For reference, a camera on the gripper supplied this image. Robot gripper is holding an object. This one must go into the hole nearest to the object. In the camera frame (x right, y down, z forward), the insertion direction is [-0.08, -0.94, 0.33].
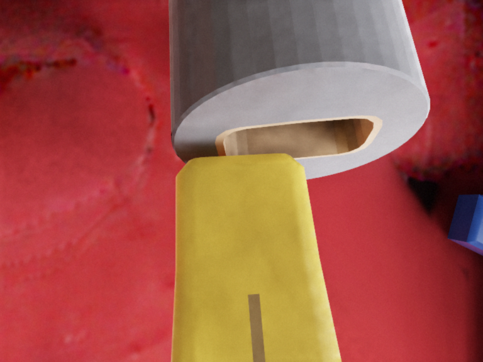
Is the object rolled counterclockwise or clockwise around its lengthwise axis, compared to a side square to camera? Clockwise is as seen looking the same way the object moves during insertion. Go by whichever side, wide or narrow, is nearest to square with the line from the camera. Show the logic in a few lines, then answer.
Across its leading end, its midline runs from [183, 165] to [293, 160]
Square to the camera, that would run from [184, 167] to [294, 159]
So it's rolled about 5° clockwise
Answer: clockwise
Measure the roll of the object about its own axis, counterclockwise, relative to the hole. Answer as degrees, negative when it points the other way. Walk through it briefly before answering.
Across its leading end, its midline runs from [183, 165] to [293, 160]
Matched to the hole, that would run from [184, 167] to [294, 158]
So it's rolled about 7° clockwise
Answer: -7
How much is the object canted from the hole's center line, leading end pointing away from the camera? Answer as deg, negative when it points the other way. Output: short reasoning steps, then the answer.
If it were straight, the object would be seen about 68° from end-on
It's seen about 71° from end-on
Its rear end leans 71 - 68 = 3° away from the camera, so its leading end points towards the camera
Answer: -3
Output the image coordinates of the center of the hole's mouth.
[296, 142]
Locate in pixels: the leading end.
[239, 163]
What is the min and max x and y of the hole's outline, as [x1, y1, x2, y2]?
[223, 118, 373, 162]
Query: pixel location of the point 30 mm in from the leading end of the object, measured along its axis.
[250, 307]
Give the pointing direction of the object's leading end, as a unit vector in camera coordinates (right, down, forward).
[-0.07, -0.95, 0.29]
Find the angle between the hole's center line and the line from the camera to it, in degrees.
66°
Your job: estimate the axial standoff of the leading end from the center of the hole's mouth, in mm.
3.4 mm
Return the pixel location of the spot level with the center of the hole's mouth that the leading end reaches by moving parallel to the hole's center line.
[238, 148]
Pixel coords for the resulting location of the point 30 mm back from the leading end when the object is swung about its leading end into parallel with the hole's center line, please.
[251, 307]
